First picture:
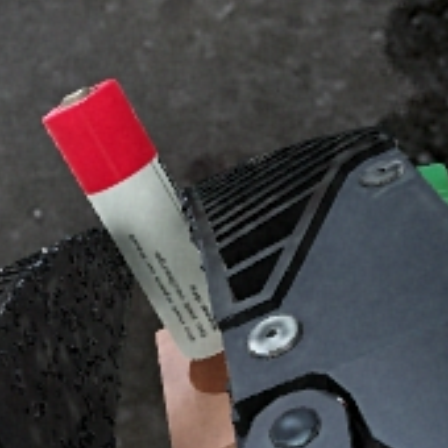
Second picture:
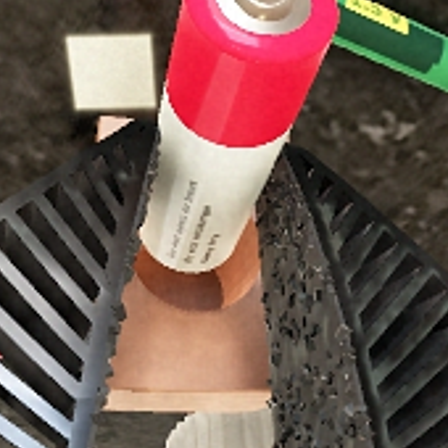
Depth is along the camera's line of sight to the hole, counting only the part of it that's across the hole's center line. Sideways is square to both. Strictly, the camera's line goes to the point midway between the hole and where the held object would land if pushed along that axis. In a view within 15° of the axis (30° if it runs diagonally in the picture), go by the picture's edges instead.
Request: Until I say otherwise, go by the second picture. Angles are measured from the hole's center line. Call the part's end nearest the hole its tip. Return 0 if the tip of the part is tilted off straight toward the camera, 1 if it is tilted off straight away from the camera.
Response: 0
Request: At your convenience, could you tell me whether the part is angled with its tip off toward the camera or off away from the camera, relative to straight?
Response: Toward
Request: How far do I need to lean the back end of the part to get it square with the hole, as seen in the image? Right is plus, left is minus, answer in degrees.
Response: 4°
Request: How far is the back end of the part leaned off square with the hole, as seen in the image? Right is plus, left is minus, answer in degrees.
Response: -4°
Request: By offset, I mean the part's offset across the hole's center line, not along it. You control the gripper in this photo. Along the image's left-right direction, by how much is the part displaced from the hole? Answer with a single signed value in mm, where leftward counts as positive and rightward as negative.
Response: +2.3 mm
